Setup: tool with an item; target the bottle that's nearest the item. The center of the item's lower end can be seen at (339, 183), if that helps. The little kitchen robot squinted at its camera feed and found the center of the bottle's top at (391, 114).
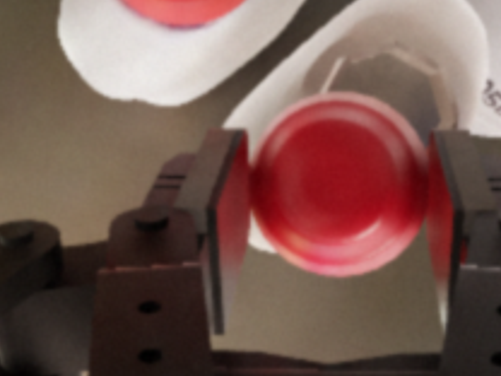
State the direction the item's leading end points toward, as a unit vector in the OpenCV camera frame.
[0.05, 0.09, 1.00]
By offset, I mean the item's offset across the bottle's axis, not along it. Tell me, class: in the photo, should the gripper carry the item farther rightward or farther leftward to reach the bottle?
It should carry it farther rightward.
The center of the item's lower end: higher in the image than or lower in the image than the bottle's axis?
Lower
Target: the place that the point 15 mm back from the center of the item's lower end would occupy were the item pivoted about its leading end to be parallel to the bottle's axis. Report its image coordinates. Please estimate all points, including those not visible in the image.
(350, 191)
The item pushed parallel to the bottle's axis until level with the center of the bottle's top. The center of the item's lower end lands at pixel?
(336, 182)
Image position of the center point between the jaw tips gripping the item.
(337, 190)
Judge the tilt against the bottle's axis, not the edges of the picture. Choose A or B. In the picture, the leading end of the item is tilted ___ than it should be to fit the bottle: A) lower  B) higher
A
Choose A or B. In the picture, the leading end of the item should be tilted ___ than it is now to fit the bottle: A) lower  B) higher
B
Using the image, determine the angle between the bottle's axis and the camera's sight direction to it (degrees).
10.7°
